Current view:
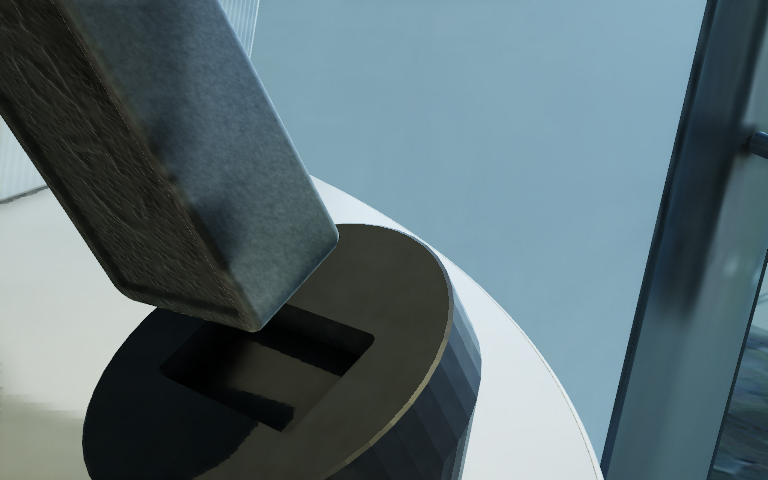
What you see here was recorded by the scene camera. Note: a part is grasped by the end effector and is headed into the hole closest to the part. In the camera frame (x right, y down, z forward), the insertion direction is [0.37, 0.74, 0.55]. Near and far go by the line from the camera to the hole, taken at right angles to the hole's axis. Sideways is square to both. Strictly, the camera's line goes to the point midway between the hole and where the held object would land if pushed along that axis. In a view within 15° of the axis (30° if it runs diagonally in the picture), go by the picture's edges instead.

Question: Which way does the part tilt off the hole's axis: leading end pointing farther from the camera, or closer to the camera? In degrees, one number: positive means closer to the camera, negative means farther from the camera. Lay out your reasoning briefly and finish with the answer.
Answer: Leading end at [232, 275]
50 mm back along its center line: [123, 89]
If it were straight, that would be at [121, 91]
The difference has a component of 1.1 px farther from the camera
At about 1.91 px/mm, that's 1.1 / 1.91 = 0.6 mm
Its tail end leans asin(0.6 / 50) = 1° that way, so its leading end points closer to the camera
Answer: +1
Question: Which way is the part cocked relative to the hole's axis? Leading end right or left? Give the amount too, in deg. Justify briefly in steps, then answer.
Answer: Leading end at [232, 275]
50 mm back along its center line: [123, 89]
If it were straight, that would be at [121, 91]
The difference has a component of 3.0 px right
At about 5.07 px/mm, that's 3.0 / 5.07 = 0.6 mm
Its tail end leans asin(0.6 / 50) = 1° that way, so its leading end points left
Answer: 1 degree left
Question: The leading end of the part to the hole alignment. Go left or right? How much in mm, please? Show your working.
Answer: Leading end at [232, 275], hole at [262, 354]
Gap along the axis ≈ 22.5 mm
Pushed straight in, it lands at [275, 346]
Its miss has a component of 16.1 px right
Scale that way ≈ 4.36 px/mm
Offset = 16.1 / 4.36 = 3.7 mm
Answer: 3.7 mm left
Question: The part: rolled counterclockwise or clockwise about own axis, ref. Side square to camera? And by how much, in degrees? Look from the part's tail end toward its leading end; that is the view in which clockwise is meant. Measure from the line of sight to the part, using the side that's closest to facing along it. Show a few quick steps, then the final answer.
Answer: Across its leading end, its midline runs from [190, 319] to [272, 233]
Square to the camera, that would run from [175, 308] to [288, 242]
So it's rolled about 29° counterclockwise
Answer: 29 degrees counterclockwise
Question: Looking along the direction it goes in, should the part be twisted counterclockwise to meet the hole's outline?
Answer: No.
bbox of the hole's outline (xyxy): [154, 287, 379, 435]
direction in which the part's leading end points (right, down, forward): [0.37, 0.75, 0.54]
